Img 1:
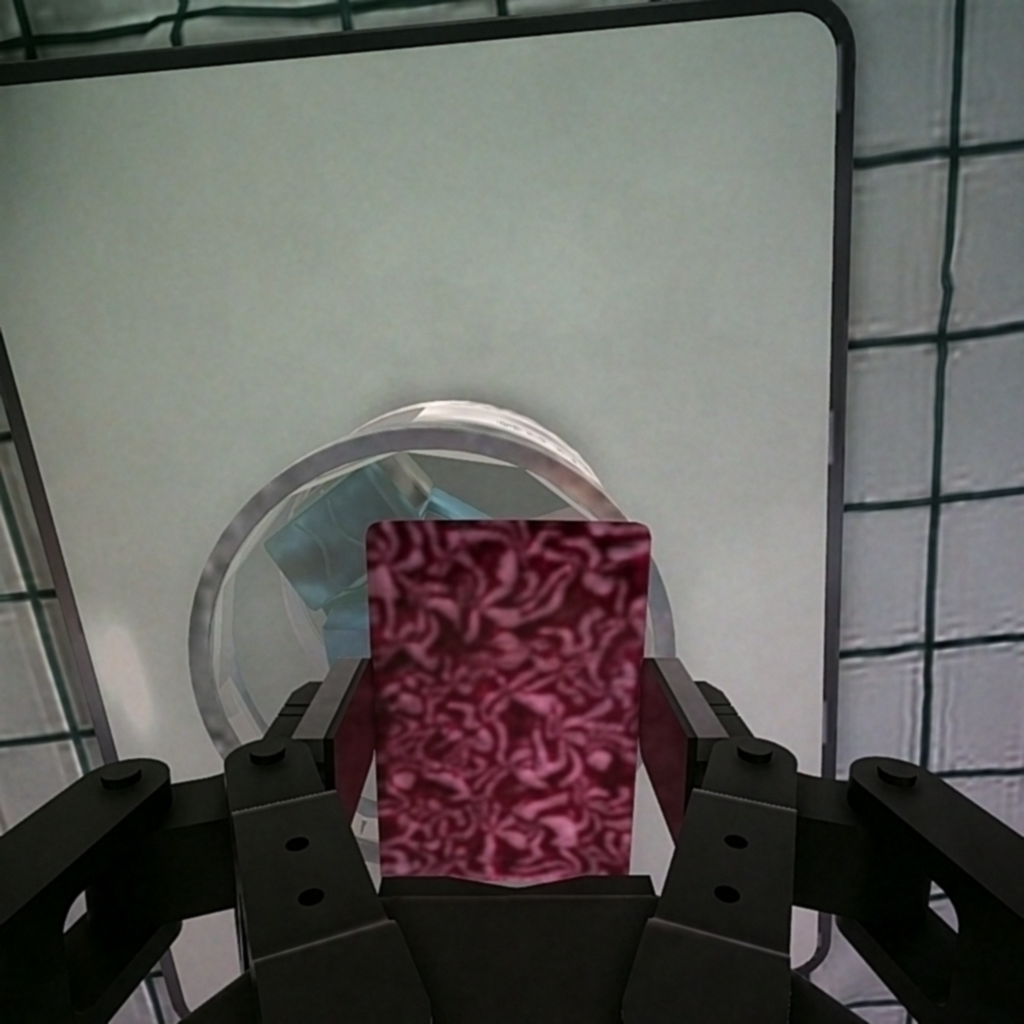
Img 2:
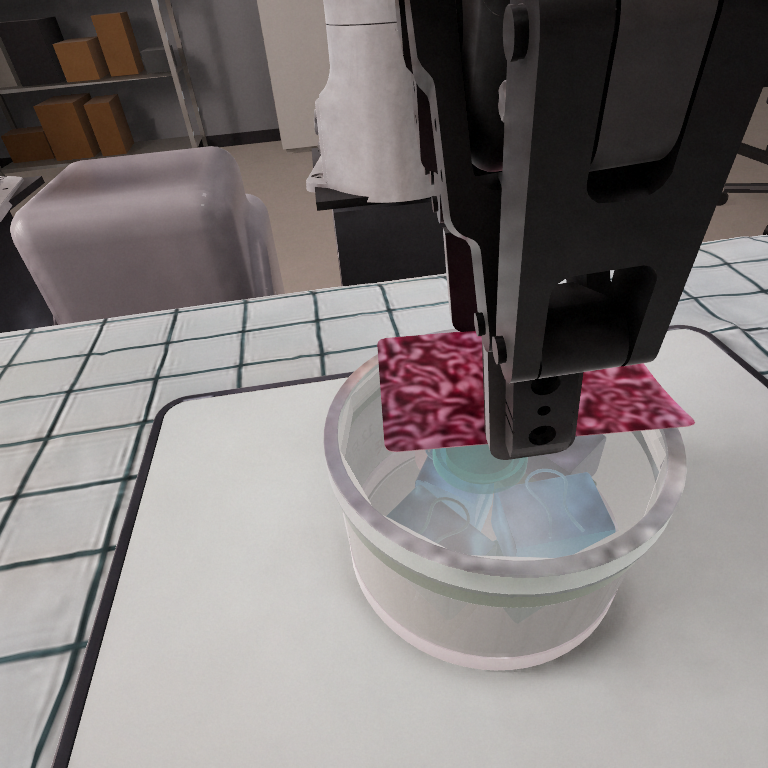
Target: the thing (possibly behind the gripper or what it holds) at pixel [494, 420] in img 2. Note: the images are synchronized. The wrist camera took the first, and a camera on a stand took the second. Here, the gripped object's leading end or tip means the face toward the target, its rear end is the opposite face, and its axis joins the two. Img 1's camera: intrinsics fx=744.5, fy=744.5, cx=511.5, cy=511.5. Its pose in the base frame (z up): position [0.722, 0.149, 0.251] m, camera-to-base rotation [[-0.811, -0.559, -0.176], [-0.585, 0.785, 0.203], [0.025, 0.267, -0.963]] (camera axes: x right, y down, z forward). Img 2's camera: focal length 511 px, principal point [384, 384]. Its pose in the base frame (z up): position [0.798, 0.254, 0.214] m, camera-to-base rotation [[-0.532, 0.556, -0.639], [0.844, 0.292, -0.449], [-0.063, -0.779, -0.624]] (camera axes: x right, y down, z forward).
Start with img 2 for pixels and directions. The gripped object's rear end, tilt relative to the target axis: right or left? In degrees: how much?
right, 1 degree

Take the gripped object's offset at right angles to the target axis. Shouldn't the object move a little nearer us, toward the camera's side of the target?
Yes

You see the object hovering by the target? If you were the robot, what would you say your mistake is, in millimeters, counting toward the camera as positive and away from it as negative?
-17.1 mm

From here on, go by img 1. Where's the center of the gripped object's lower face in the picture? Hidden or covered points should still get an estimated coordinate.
[504, 713]

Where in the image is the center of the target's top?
[434, 668]

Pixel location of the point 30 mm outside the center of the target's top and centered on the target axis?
[421, 749]

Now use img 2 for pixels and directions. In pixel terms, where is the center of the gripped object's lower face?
[516, 384]

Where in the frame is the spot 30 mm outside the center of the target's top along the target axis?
[502, 335]

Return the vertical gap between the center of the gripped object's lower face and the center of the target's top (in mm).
0.9 mm

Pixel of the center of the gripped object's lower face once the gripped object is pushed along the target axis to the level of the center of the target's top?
[515, 386]

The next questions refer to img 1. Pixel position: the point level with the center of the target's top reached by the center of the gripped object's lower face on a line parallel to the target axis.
[504, 710]
